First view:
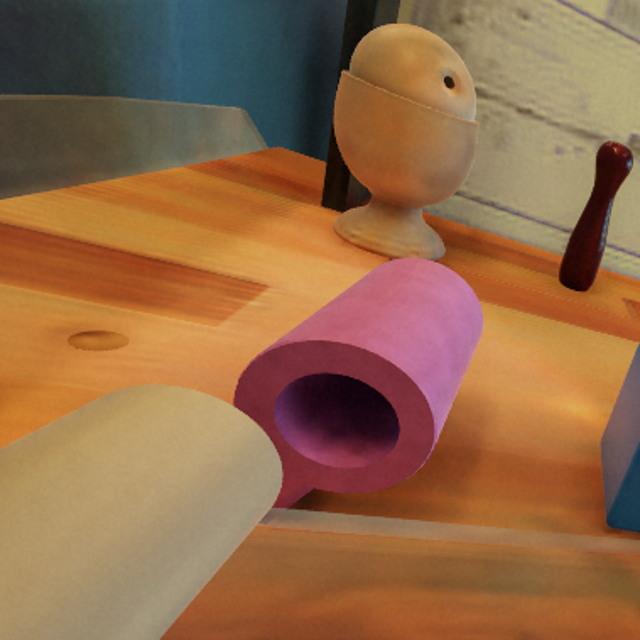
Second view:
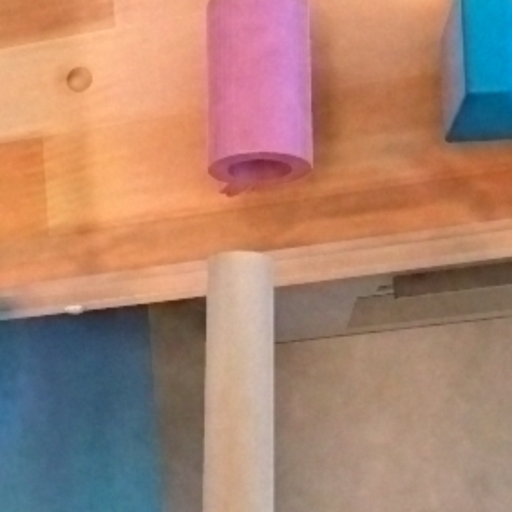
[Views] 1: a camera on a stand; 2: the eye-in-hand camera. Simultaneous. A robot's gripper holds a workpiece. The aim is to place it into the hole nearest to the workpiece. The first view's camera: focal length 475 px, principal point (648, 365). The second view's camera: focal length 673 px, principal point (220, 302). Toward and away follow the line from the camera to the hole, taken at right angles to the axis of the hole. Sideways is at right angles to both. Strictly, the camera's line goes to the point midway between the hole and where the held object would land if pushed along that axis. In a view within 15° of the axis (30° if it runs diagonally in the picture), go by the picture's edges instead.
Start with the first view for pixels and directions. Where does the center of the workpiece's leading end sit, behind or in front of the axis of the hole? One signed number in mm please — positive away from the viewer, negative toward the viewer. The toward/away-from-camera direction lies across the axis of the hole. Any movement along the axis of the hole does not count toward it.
-8.9
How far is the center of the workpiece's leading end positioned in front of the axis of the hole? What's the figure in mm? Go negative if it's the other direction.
8.9
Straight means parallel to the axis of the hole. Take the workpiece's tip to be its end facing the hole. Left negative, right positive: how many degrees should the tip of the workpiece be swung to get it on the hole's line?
-2°
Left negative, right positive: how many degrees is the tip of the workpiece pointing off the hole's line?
2°
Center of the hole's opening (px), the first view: (338, 423)
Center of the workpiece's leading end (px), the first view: (187, 461)
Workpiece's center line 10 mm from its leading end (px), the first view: (77, 547)
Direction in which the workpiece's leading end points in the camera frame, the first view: [-0.15, -0.39, 0.91]
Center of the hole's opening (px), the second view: (259, 170)
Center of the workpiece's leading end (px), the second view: (240, 258)
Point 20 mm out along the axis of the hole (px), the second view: (260, 249)
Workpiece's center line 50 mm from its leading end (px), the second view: (237, 485)
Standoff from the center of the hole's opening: 24.4 mm
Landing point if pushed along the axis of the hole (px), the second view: (239, 155)
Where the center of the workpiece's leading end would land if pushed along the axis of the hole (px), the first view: (319, 345)
